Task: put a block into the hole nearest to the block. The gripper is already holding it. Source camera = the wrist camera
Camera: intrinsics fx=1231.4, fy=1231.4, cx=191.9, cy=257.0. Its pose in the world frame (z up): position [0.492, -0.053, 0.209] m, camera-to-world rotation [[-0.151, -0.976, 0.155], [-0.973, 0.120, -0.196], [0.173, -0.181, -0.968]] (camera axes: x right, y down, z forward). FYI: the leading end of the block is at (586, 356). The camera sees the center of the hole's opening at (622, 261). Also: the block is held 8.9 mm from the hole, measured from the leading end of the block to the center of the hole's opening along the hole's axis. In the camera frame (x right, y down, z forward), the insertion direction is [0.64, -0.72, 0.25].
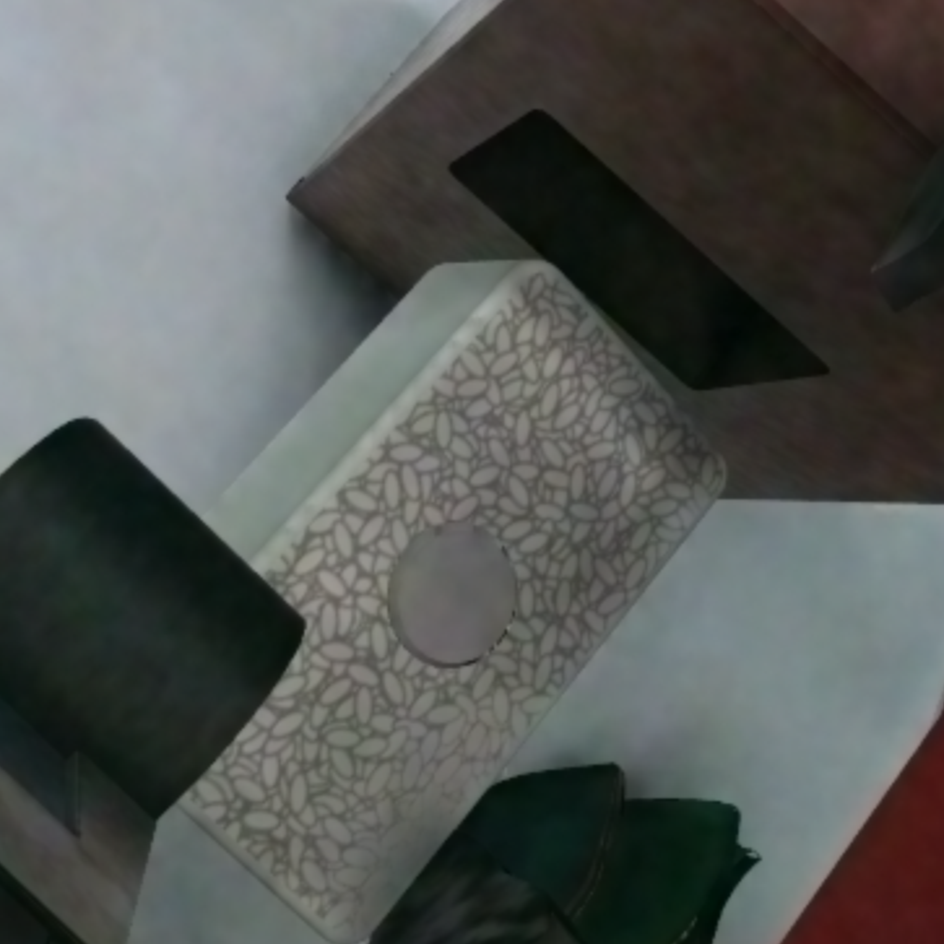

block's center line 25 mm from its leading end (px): (464, 505)
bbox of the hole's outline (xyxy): [444, 105, 836, 391]
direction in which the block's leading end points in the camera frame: [0.67, -0.71, 0.23]
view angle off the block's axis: 68°
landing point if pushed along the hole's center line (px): (625, 305)
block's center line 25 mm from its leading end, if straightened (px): (470, 509)

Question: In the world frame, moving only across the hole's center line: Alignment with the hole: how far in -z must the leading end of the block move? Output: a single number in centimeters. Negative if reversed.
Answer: -0.83

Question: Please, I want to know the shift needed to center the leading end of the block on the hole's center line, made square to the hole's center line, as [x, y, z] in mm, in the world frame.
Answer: [4.7, 4.0, 8.3]

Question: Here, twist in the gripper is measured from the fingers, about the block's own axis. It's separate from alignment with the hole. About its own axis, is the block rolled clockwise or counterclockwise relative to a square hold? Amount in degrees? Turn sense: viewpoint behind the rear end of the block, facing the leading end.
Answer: 11° clockwise

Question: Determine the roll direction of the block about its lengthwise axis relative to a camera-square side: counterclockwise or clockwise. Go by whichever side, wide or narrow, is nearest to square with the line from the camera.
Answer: clockwise

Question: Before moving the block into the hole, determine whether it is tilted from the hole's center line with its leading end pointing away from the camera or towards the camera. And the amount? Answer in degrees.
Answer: 1° towards

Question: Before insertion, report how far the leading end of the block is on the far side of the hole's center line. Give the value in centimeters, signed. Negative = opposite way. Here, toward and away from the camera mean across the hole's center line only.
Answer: +0.97

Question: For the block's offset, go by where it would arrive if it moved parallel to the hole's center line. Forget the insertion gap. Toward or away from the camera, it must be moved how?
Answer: Toward the camera

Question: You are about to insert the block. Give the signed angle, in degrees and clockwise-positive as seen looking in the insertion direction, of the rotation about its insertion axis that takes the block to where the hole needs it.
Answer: -11°
